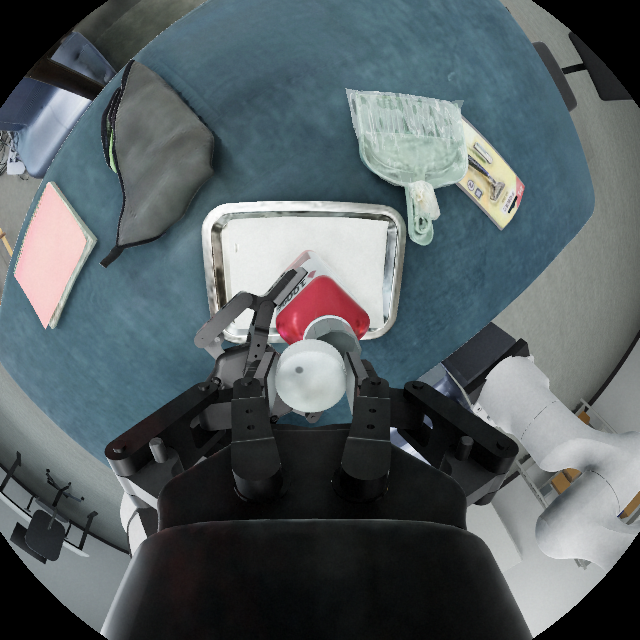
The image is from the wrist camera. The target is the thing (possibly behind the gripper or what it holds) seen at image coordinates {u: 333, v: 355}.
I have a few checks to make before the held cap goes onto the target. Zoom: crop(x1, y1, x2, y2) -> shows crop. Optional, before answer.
crop(210, 290, 360, 440)
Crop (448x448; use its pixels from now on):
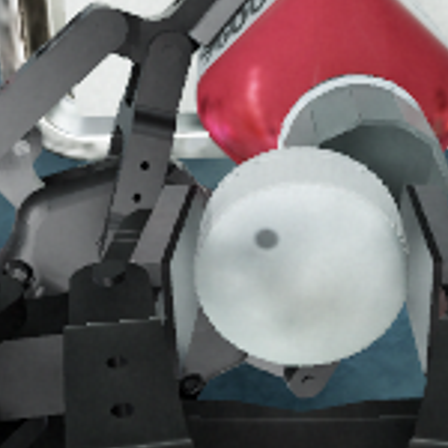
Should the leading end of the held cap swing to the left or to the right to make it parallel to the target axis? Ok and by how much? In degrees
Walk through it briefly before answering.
Leading end at (301, 237)
10 mm back along its center line: (302, 262)
If it were straight, that would be at (305, 267)
The difference has a component of 2.3 px to the left
At about 5.16 px/mm, that's 2.3 / 5.16 = 0.4 mm
Its rear end leans asin(0.4 / 10) = 2° that way, so its leading end points to the right
Answer: 2° left
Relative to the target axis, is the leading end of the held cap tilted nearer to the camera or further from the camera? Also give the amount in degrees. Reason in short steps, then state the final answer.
If it were straight, the held cap would be seen about 36° from end-on
It's seen about 29° from end-on
Its rear end leans 36 - 29 = 7° nearer to the camera, so its leading end points further from the camera
Answer: 7° further
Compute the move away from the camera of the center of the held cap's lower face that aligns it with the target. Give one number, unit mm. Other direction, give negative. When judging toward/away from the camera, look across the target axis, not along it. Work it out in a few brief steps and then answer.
Leading end at (301, 237), target at (369, 194)
Gap along the axis ≈ 3.9 mm
Pushed straight on, it lands at (299, 226)
Its miss has a component of 16.6 px further from the camera
Scale that way ≈ 3.98 px/mm
Offset = 16.6 / 3.98 = 4.2 mm
Answer: -4.2
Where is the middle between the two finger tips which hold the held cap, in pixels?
(301, 241)
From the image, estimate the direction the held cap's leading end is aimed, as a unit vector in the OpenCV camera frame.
[-0.05, -0.31, 0.95]
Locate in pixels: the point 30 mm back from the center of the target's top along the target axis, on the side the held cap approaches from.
(397, 284)
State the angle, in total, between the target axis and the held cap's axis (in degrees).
8
